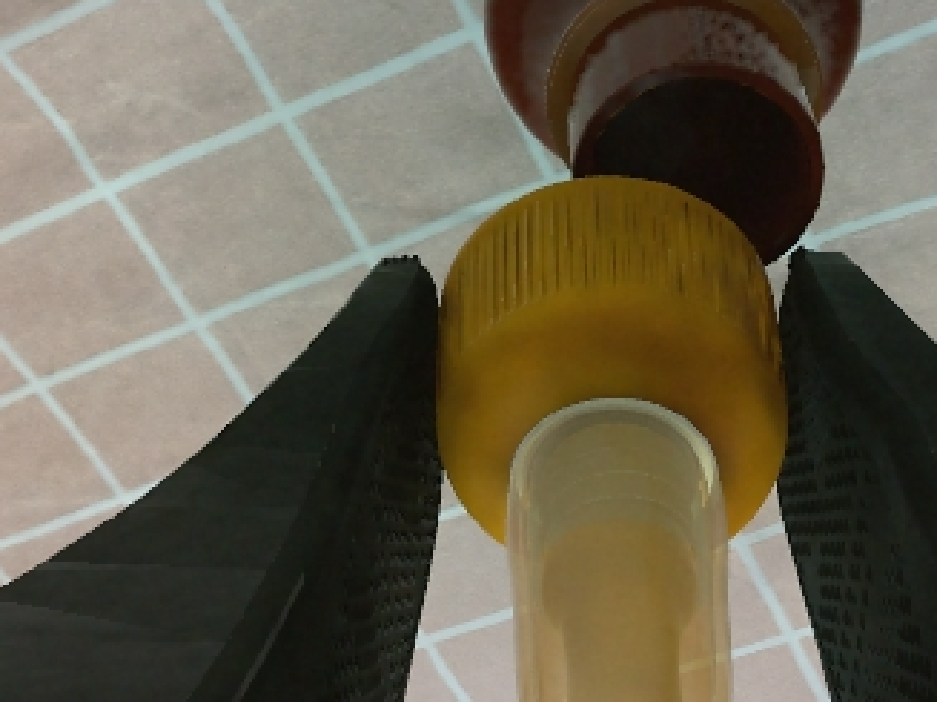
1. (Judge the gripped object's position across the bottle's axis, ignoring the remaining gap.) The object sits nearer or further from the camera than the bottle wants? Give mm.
Further, 12.4 mm.

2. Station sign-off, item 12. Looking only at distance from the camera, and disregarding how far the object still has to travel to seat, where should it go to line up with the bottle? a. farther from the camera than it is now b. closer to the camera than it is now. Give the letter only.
b

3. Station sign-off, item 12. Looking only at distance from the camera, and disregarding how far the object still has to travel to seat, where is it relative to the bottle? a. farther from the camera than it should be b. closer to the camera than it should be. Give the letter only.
a

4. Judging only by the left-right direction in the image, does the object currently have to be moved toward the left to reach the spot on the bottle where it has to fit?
No

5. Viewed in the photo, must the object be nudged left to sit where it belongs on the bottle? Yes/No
No
